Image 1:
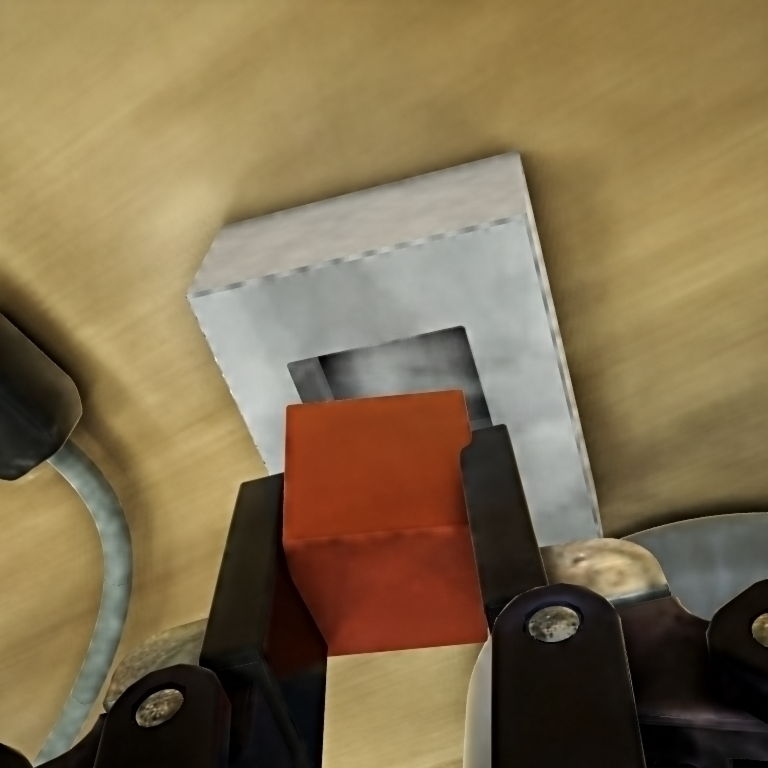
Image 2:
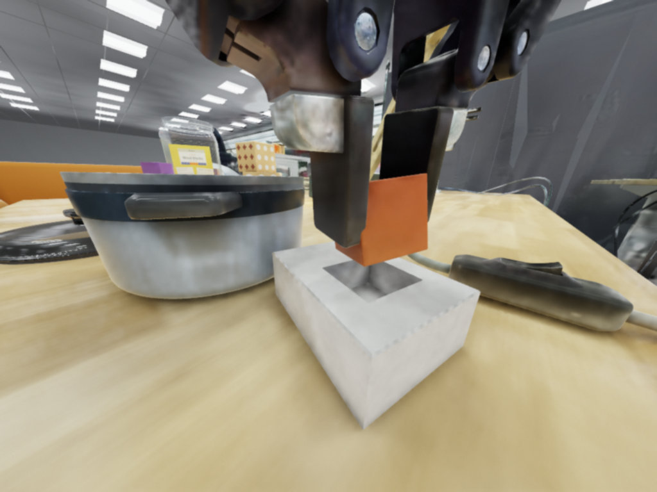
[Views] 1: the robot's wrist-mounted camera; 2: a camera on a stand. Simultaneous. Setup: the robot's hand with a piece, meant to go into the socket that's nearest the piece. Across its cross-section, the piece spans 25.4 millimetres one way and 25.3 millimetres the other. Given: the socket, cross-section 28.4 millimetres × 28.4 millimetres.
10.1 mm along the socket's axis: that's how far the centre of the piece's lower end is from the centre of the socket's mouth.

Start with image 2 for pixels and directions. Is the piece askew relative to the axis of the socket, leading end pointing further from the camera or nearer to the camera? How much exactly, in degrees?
1 degree nearer
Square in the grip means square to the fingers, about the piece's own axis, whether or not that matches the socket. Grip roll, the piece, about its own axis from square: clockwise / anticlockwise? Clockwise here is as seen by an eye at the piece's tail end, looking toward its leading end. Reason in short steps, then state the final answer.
Across its leading end, its midline runs from x=347, y=257 to x=403, y=242
Square in the fingers, that would run from x=350, y=258 to x=399, y=241
So it's rolled about 11° clockwise
Answer: clockwise
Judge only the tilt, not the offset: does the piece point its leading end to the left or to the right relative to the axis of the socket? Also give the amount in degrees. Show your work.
Leading end at x=376, y=249
20 mm back along its center line: x=372, y=197
If it were straight, that would be at x=382, y=196
The difference has a component of 10.0 px to the left
At about 2.86 px/mm, that's 10.0 / 2.86 = 3.5 mm
Its tail end leans asin(3.5 / 20) = 10° that way, so its leading end points to the right
Answer: 10 degrees right
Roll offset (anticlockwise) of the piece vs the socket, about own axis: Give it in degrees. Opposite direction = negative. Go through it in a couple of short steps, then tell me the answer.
Across its leading end, its midline runs from x=347, y=257 to x=403, y=242
Matched to the socket, that would run from x=351, y=258 to x=398, y=241
So it's rolled about 13° clockwise
Answer: -13
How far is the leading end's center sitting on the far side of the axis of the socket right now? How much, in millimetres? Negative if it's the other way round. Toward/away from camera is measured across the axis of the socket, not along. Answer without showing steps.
1.2
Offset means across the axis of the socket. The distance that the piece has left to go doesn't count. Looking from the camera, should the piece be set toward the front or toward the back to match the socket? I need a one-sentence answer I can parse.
It should be set toward the front.
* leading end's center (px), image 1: x=380, y=458
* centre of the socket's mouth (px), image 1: x=398, y=418
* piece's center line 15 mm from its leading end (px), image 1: x=387, y=535
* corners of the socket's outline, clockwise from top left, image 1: x=285, y=363, x=463, y=324, x=505, y=469, x=342, y=498
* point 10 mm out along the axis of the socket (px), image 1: x=394, y=457
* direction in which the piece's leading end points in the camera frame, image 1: [-0.06, -0.65, 0.76]
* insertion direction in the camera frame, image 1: [0.08, -0.56, 0.82]
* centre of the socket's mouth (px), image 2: x=369, y=273
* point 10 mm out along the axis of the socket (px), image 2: x=372, y=250
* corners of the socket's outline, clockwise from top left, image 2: x=321, y=267, x=371, y=255, x=423, y=280, x=367, y=302
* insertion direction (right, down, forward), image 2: [-0.02, 0.94, 0.33]
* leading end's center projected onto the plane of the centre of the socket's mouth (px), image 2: x=374, y=272
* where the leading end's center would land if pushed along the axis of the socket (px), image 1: x=385, y=418
